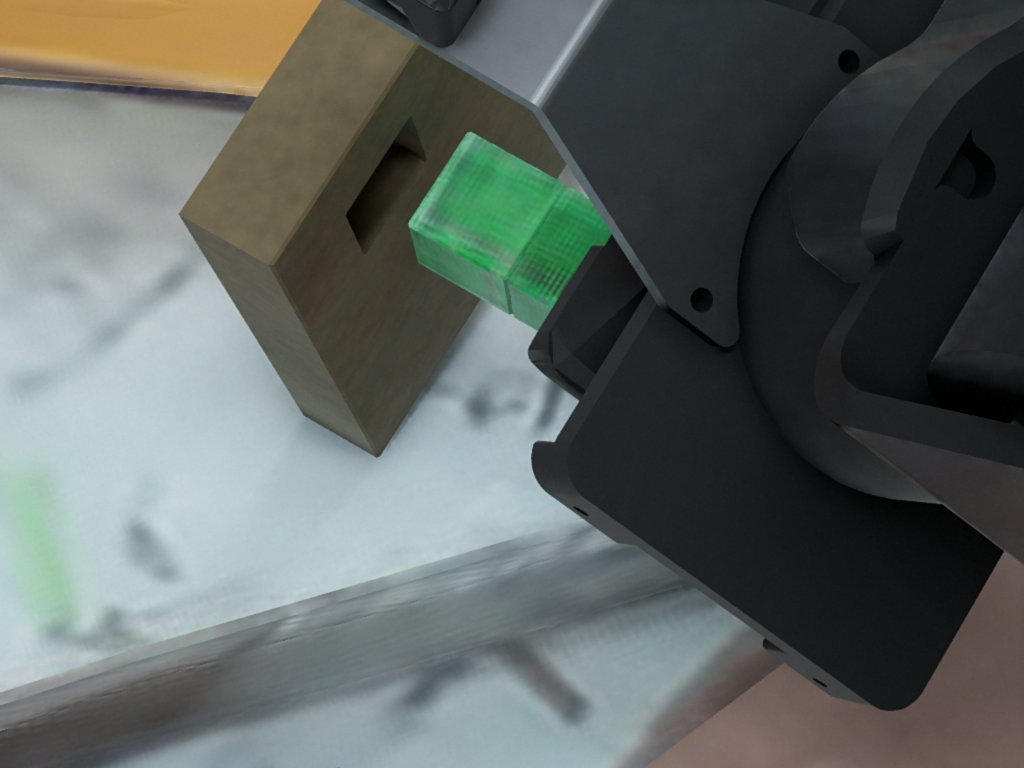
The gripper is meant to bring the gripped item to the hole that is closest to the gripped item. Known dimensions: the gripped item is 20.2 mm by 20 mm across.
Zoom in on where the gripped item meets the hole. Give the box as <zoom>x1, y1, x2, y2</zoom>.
<zoom>260, 20, 620, 380</zoom>
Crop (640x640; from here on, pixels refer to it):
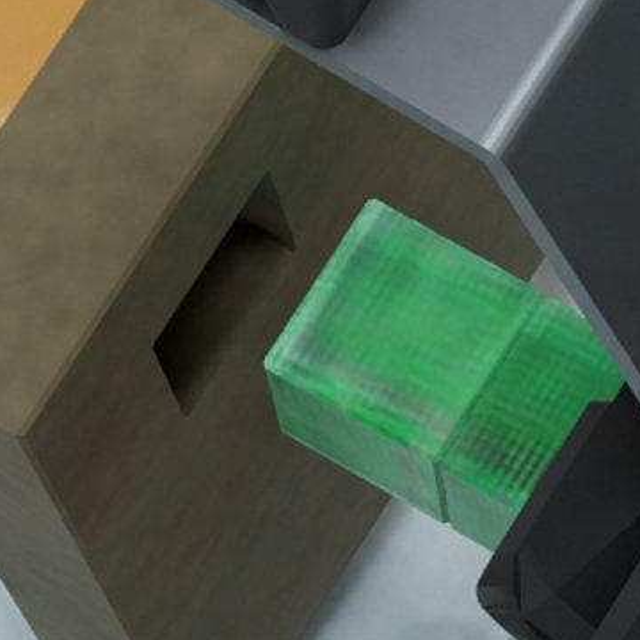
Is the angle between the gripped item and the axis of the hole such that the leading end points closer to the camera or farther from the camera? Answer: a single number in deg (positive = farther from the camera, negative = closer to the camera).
-3
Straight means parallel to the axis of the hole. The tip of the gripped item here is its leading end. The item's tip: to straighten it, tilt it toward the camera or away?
Away, by 3°.
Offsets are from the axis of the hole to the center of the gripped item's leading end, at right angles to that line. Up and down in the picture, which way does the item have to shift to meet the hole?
Down
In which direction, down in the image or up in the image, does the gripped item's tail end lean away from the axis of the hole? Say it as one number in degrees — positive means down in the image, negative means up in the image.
1
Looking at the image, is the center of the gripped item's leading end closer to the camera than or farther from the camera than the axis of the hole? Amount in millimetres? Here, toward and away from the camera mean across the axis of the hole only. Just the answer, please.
Farther, 0.9 mm
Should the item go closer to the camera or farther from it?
Closer
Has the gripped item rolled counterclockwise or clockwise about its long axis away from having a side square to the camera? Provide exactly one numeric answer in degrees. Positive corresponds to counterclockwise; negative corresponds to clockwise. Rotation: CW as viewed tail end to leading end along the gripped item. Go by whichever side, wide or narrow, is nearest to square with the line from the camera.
-15
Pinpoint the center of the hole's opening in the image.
(226, 296)
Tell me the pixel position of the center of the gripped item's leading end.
(323, 314)
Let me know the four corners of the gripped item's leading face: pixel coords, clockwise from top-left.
(370, 194), (383, 267), (277, 431), (260, 363)
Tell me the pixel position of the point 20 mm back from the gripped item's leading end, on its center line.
(496, 412)
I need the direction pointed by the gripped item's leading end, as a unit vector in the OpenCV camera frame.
[-0.85, -0.49, 0.19]
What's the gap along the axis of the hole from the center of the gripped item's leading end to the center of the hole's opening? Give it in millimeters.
9.4 mm
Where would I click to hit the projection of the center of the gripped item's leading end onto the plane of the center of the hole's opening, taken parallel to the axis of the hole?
(243, 270)
